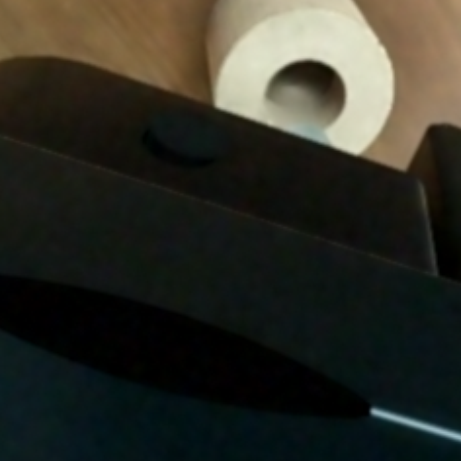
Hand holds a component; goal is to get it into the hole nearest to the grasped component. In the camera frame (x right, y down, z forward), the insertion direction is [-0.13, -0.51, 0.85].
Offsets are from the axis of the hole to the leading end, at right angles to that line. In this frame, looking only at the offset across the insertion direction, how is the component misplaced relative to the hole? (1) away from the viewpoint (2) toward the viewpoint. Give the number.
1
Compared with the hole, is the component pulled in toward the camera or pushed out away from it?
Pushed out
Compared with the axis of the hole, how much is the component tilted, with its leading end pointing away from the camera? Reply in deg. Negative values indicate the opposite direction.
-4
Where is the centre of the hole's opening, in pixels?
[305, 98]
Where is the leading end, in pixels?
[298, 151]
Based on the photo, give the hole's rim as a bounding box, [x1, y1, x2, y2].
[263, 59, 346, 135]
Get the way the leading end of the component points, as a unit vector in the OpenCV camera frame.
[-0.23, -0.53, 0.81]
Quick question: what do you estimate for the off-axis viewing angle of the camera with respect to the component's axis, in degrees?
34°
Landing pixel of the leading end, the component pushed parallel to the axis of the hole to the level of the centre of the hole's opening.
[292, 132]
